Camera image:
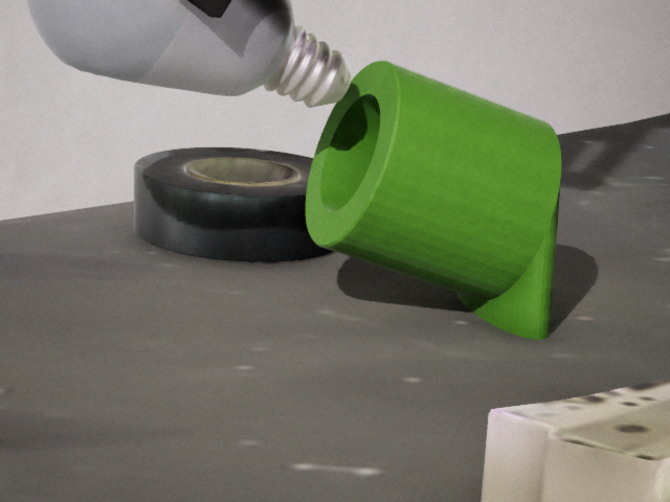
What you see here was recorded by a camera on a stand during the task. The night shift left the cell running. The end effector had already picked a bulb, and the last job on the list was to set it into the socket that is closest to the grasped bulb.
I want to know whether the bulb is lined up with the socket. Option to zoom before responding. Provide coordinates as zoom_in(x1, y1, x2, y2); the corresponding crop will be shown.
zoom_in(90, 0, 500, 410)
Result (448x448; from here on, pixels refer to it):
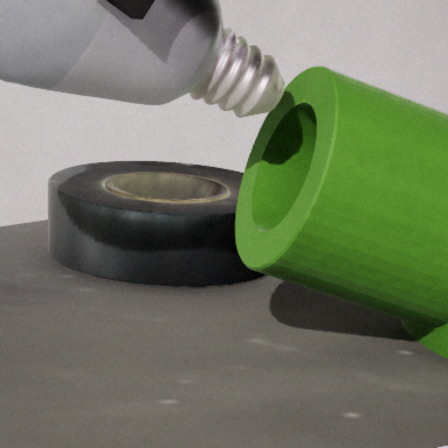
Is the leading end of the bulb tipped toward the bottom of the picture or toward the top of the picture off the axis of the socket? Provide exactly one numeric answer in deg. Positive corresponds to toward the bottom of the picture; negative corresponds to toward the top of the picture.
+8
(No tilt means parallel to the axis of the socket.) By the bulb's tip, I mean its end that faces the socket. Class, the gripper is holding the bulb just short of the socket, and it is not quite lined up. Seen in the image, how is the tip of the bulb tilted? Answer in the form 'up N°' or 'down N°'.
down 8°
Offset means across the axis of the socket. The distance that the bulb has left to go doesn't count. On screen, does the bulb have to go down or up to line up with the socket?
Down
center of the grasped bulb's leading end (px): x=279, y=98
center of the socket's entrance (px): x=283, y=166
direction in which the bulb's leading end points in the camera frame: [0.83, 0.42, 0.36]
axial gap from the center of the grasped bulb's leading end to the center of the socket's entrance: 6.1 mm
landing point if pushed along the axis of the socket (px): x=302, y=107
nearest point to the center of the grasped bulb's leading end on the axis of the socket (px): x=260, y=158
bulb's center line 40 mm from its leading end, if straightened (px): x=122, y=40
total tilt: 8°
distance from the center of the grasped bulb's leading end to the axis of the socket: 14.5 mm
